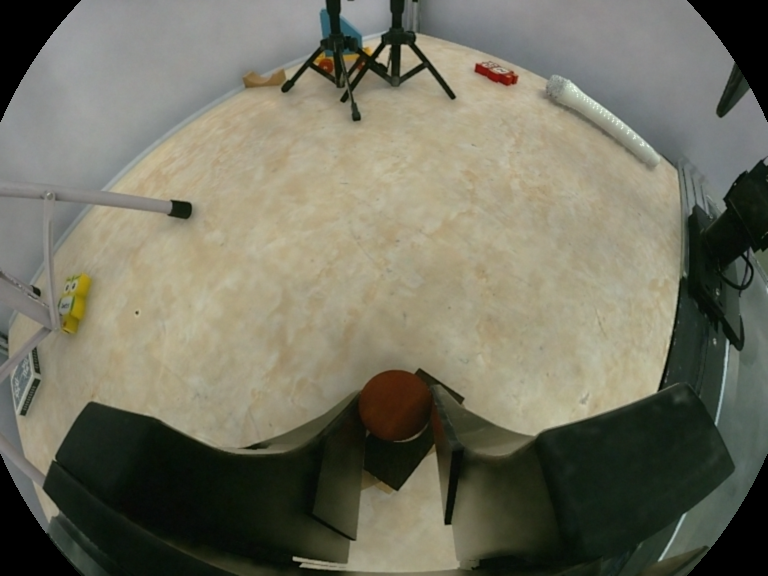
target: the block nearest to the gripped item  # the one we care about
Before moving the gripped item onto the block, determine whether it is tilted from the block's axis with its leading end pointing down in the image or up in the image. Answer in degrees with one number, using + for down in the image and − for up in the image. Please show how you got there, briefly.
Leading end at x=400, y=412
20 mm back along its center line: x=396, y=407
If it were straight, that would be at x=402, y=412
The difference has a component of 4.6 px up in the image
At about 2.29 px/mm, that's 4.6 / 2.29 = 2.0 mm
Its tail end leans asin(2.0 / 20) = 6° that way, so its leading end points down in the image
So: 6
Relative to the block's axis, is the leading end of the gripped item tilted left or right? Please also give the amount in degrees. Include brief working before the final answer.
Leading end at x=400, y=412
20 mm back along its center line: x=396, y=407
If it were straight, that would be at x=402, y=412
The difference has a component of 5.9 px left
At about 2.35 px/mm, that's 5.9 / 2.35 = 2.5 mm
Its tail end leans asin(2.5 / 20) = 7° that way, so its leading end points right
So: right, 7 deg
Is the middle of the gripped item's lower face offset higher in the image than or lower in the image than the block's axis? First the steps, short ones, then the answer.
Leading end at x=400, y=412, block at x=409, y=430
Gap along the axis ≈ 4.1 mm
Pushed straight on, it lands at x=400, y=412
Its miss has a component of 17.7 px up in the image
Scale that way ≈ 1.92 px/mm
Offset = 17.7 / 1.92 = 9.2 mm
So: higher
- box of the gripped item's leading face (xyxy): [370, 383, 430, 442]
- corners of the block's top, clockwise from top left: x=419, y=366, x=466, y=398, x=397, y=492, x=348, y=458
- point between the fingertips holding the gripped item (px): x=396, y=386
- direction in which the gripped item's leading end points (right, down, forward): [0.13, 0.52, 0.85]
